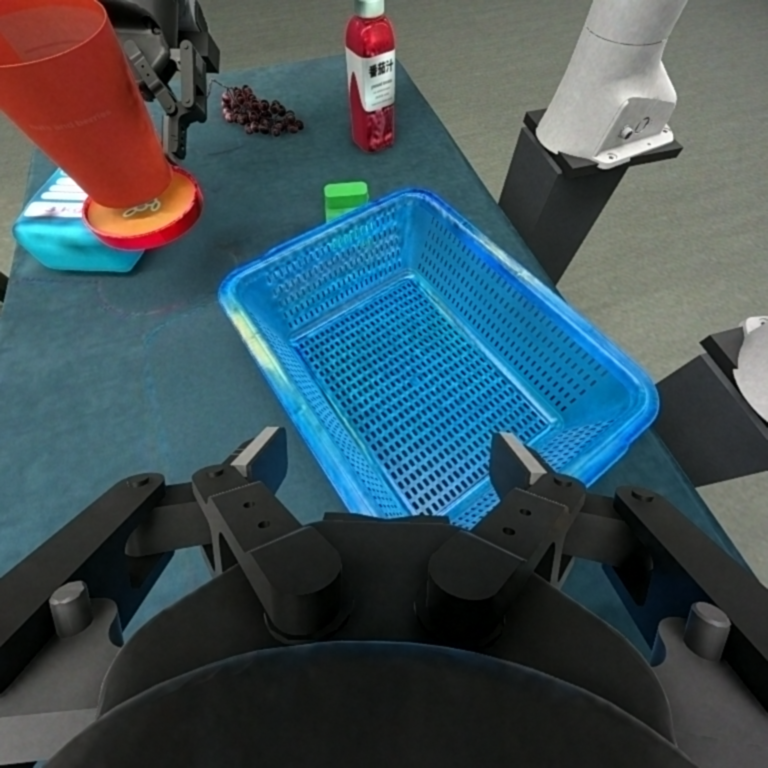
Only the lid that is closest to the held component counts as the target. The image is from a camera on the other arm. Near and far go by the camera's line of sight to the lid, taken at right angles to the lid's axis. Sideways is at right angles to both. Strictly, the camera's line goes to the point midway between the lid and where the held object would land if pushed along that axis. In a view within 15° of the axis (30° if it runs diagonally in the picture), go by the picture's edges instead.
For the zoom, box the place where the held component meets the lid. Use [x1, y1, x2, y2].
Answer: [0, 0, 330, 330]
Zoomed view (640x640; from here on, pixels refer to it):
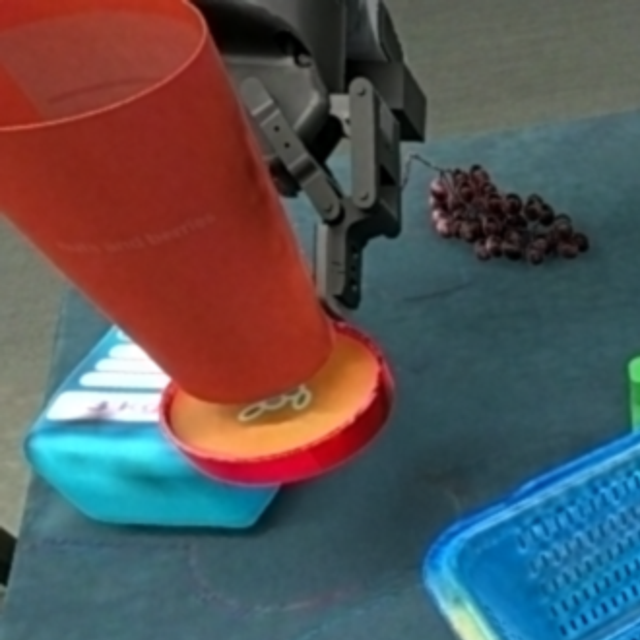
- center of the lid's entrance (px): [272, 384]
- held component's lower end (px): [255, 351]
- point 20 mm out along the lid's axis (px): [248, 348]
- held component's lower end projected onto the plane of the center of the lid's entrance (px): [268, 370]
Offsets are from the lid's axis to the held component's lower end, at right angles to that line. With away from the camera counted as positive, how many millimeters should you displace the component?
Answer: -13.2 mm
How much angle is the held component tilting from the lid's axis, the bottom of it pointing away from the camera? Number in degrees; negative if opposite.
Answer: +2.0
